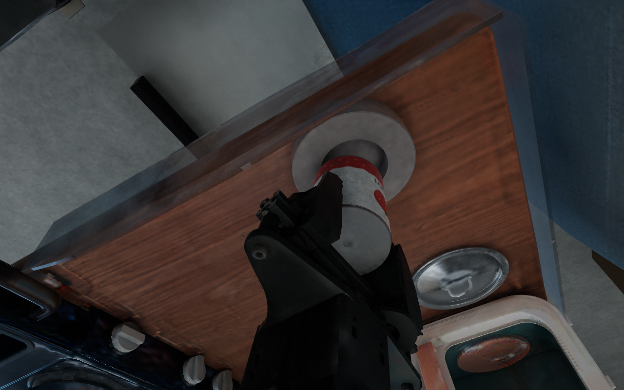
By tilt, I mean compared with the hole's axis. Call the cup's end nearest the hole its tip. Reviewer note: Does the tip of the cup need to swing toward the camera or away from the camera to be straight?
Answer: The tip needs to swing 12° toward the camera.
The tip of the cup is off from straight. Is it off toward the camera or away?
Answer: away
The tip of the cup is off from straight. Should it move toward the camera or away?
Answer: toward
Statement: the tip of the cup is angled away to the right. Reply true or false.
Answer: true
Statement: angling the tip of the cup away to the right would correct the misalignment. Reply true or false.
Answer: false
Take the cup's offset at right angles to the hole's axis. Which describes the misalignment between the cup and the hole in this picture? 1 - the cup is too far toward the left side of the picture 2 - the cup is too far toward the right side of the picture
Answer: 1
